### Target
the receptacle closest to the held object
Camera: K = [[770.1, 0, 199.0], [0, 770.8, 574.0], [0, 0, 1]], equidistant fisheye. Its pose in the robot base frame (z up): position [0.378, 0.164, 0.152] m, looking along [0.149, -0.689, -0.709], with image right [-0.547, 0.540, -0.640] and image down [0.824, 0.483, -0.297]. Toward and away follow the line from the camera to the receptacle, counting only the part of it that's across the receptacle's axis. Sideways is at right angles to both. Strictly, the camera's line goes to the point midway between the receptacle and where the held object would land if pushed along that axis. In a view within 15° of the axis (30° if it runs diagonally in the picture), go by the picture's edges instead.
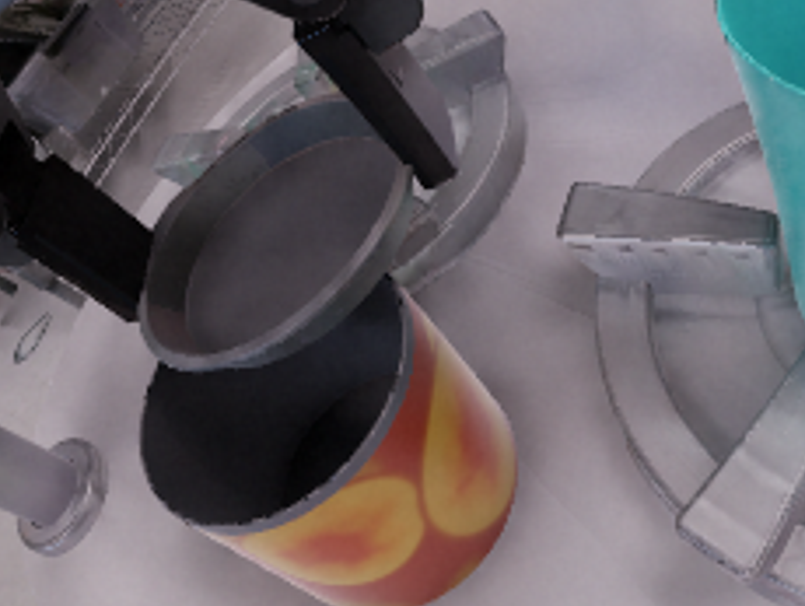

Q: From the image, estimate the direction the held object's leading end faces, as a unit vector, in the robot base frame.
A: [-0.02, 0.08, -1.00]
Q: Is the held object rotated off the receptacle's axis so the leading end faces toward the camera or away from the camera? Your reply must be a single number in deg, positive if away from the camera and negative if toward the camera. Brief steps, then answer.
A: If it were straight, the held object would be seen about 54° from end-on
It's seen about 58° from end-on
Its rear end leans 58 - 54 = 4° away from the camera, so its leading end points toward the camera
Answer: -4
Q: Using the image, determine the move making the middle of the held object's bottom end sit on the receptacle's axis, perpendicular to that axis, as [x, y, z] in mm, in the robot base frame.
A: [25.0, 6.1, 0.0]
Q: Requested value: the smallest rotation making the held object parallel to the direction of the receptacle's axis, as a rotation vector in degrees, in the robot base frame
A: [-5, -1, 0]
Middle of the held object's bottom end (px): (290, 245)
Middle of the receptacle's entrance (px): (258, 374)
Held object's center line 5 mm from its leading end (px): (273, 230)
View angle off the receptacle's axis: 49°
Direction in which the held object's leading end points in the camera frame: [0.69, 0.32, 0.65]
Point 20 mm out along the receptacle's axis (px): (190, 320)
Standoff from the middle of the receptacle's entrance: 6.4 mm
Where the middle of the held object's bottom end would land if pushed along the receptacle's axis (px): (308, 263)
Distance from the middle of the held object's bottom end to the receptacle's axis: 25.7 mm
